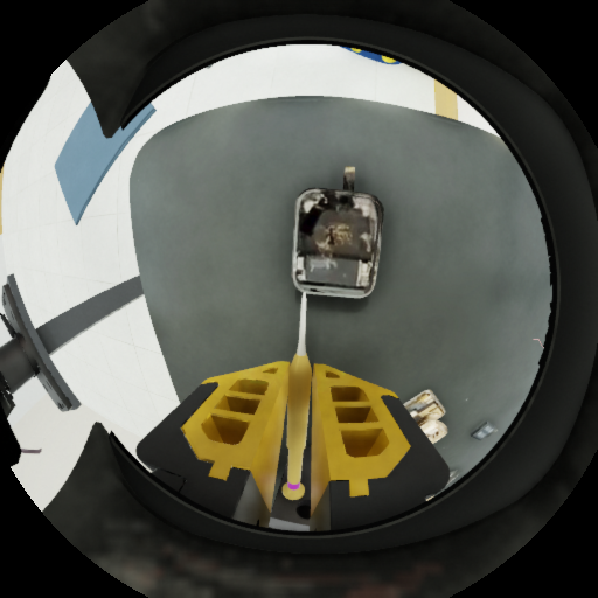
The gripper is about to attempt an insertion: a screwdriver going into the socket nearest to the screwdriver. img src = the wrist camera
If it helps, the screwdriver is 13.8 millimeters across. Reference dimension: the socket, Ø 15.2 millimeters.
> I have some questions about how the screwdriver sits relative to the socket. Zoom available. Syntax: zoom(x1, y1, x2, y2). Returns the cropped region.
zoom(230, 430, 350, 550)
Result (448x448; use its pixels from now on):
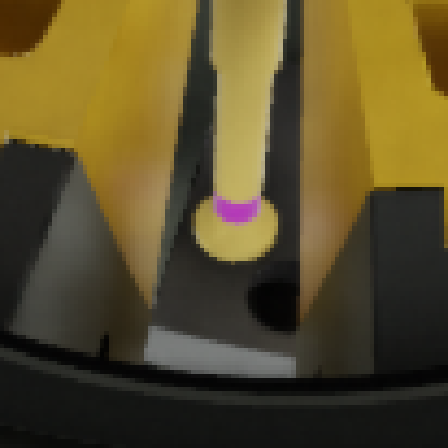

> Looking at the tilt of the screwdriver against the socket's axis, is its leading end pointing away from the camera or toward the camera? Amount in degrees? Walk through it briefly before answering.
Leading end at (235, 232)
50 mm back along its center line: (246, 52)
If it were straight, that would be at (272, 105)
The difference has a component of 45.0 px away from the camera
At about 6.12 px/mm, that's 45.0 / 6.12 = 7.4 mm
Its tail end leans asin(7.4 / 50) = 9° that way, so its leading end points toward the camera
Final answer: Toward, 9 degrees

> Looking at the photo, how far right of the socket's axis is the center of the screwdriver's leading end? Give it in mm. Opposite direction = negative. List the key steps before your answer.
Leading end at (235, 232), socket at (289, 296)
Gap along the axis ≈ 10.7 mm
Pushed straight in, it lands at (229, 250)
Its miss has a component of 73.2 px left
Scale that way ≈ 5.58 px/mm
Offset = 73.2 / 5.58 = 13.1 mm
Final answer: -13.1

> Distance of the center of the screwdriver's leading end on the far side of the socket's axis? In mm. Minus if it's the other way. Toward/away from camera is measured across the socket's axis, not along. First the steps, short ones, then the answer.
Leading end at (235, 232), socket at (289, 296)
Gap along the axis ≈ 10.7 mm
Pushed straight in, it lands at (229, 250)
Its miss has a component of 24.5 px away from the camera
Scale that way ≈ 4.77 px/mm
Offset = 24.5 / 4.77 = 5.1 mm
Final answer: 5.1

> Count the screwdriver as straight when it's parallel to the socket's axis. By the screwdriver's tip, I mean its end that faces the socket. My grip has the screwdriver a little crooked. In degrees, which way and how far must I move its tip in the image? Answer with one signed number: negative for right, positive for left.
7°
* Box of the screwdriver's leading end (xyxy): [194, 201, 276, 264]
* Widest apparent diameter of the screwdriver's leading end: 82 px
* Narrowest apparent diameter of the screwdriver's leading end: 62 px
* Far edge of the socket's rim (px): (303, 261)
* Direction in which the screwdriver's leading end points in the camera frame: [-0.04, 0.98, 0.19]
